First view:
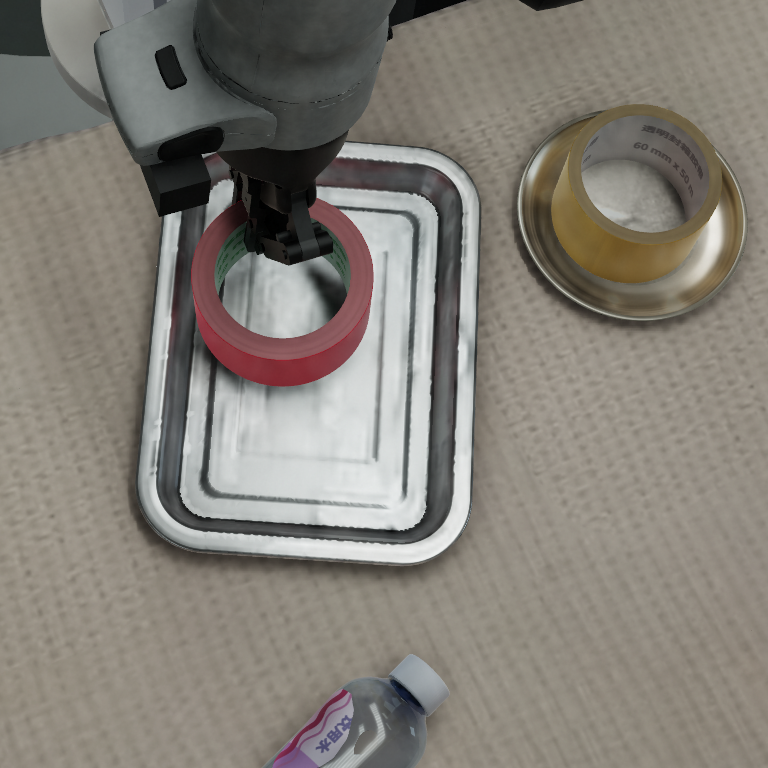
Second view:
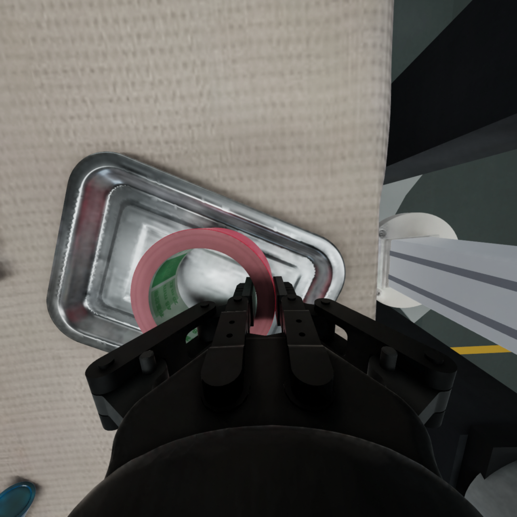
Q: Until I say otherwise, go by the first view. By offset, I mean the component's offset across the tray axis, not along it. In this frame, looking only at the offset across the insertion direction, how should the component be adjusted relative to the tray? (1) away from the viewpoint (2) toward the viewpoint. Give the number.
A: 2
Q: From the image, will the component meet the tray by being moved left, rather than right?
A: No
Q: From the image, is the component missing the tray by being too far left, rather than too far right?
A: Yes
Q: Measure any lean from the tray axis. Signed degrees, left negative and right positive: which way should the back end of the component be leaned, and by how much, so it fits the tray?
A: +2°
